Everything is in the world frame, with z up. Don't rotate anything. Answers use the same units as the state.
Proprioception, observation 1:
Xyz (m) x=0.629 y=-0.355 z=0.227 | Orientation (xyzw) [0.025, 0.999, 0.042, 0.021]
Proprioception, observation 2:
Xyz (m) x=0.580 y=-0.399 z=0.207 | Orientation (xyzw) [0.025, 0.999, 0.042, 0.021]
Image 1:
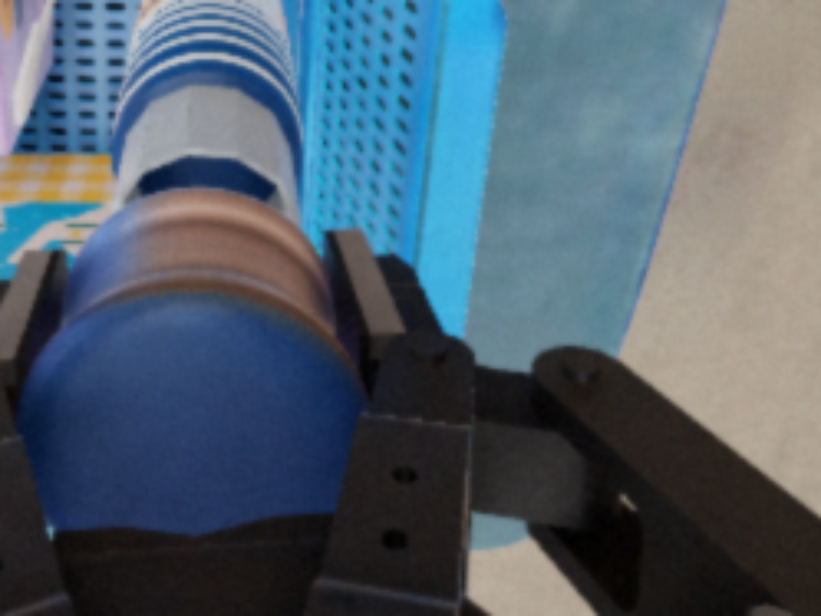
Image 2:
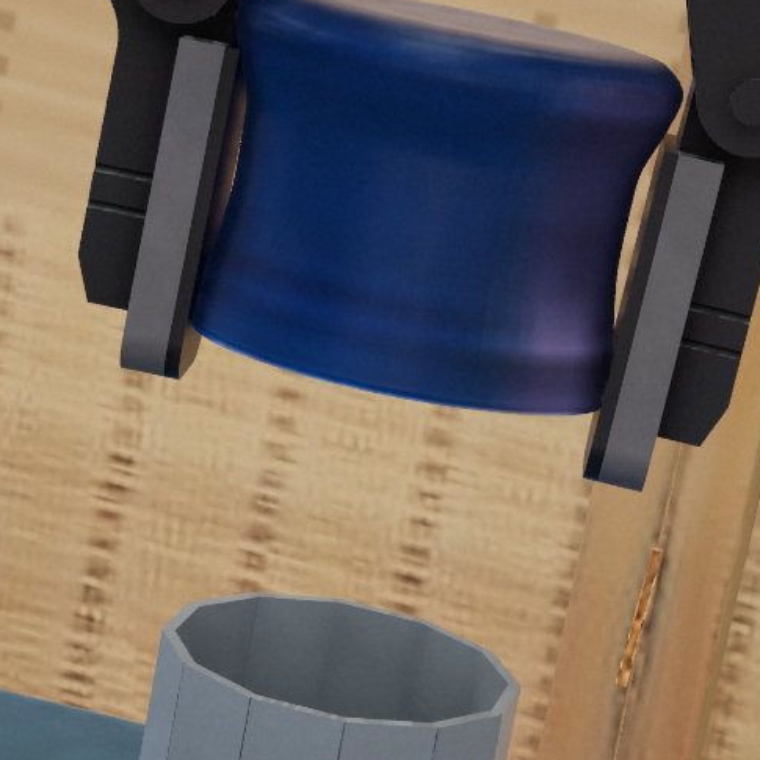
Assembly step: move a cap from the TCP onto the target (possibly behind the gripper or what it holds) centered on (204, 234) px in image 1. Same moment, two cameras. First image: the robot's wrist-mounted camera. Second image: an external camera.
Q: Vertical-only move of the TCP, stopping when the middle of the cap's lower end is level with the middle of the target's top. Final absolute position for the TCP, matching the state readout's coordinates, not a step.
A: x=0.580 y=-0.399 z=0.173
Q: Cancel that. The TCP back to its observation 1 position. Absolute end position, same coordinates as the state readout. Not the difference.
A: x=0.629 y=-0.355 z=0.227
